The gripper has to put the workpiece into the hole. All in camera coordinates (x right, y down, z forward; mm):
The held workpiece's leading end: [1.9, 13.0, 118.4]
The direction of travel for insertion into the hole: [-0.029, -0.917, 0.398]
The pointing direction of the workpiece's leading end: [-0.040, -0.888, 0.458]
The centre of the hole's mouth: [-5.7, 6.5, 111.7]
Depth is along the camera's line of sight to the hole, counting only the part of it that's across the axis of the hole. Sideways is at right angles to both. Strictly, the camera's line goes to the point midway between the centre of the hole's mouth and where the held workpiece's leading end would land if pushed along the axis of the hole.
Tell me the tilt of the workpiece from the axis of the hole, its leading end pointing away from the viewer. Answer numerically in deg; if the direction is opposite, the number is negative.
4

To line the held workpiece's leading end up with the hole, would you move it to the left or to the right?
left

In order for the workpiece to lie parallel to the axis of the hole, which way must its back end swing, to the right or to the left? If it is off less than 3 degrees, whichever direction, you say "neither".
neither

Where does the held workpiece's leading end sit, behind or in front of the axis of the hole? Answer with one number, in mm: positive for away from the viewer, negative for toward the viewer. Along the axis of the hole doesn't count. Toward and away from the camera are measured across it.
9
